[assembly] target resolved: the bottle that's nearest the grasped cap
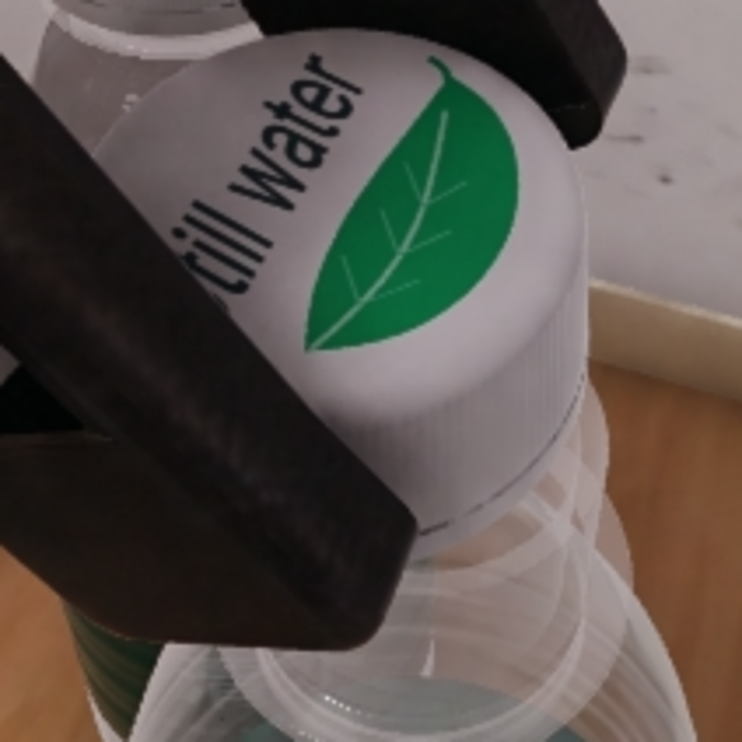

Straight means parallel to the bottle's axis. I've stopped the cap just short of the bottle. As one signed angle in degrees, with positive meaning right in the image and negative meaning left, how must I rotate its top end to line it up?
3.0°
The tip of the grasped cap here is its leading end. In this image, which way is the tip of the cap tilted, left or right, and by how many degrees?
Right, 3.0 degrees
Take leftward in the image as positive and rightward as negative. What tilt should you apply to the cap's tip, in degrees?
3.0°
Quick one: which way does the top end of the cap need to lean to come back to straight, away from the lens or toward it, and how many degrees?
Away from the lens, 3.5°
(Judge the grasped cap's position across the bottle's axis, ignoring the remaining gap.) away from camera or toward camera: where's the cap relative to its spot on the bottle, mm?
away from camera, 3 mm
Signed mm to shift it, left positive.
-5 mm
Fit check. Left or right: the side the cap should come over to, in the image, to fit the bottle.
Right
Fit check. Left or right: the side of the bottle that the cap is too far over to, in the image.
Left
